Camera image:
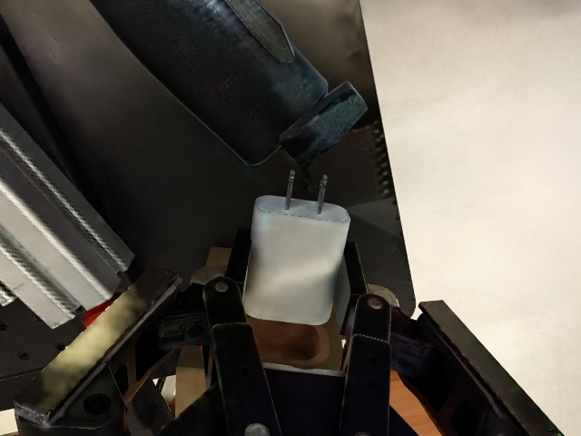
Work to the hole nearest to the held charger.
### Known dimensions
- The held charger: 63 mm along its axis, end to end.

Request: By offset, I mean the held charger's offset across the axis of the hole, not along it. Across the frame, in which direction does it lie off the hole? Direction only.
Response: right

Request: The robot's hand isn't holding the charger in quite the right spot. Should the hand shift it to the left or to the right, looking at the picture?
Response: It should shift it to the left.

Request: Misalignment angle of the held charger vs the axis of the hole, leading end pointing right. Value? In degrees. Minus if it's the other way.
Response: -0.7

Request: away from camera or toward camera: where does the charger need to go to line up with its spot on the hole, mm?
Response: toward camera, 4 mm

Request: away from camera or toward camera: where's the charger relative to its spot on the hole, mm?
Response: away from camera, 4 mm

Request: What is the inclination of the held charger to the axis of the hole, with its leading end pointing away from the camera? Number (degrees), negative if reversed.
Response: -6.8

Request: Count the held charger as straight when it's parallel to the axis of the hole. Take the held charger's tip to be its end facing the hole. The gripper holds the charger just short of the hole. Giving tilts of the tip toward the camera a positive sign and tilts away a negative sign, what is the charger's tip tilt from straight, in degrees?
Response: +6.8°

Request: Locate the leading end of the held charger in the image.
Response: (285, 307)

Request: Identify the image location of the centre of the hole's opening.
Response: (275, 337)

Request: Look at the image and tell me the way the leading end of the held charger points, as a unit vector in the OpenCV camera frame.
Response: [-0.15, 0.92, 0.36]

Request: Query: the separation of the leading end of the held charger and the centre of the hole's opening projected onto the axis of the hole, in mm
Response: 14 mm

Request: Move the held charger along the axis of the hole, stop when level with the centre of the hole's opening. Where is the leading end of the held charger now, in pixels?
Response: (281, 332)

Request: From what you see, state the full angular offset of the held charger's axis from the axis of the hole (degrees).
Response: 6.9 degrees
